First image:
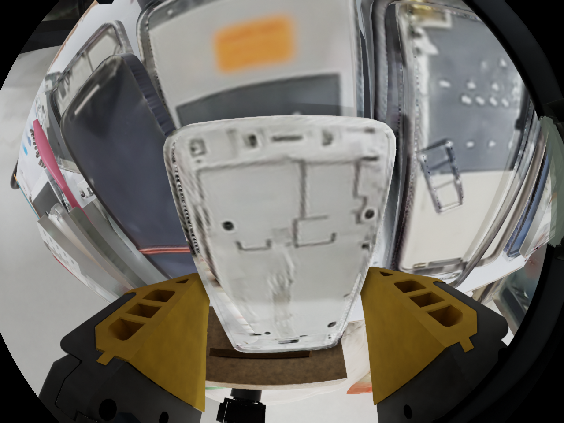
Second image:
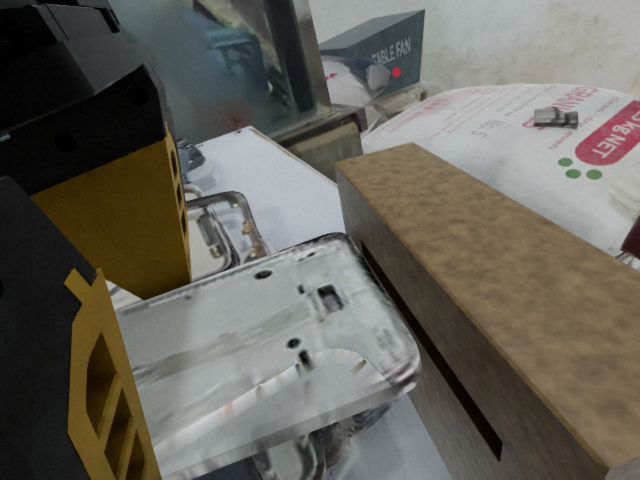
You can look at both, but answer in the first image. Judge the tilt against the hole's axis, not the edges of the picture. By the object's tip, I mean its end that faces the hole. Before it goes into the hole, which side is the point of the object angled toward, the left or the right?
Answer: It's angled toward the left.
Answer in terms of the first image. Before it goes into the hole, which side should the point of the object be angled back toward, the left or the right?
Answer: It should be angled back toward the right.
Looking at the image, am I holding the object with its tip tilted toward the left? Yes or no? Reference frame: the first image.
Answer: Yes
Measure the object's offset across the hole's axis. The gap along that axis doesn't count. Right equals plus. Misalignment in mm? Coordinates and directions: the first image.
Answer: 20.0 mm
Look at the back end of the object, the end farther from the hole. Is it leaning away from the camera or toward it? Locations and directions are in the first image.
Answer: Away
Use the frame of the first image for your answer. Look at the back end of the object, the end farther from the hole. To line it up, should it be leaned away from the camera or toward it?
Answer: Toward it
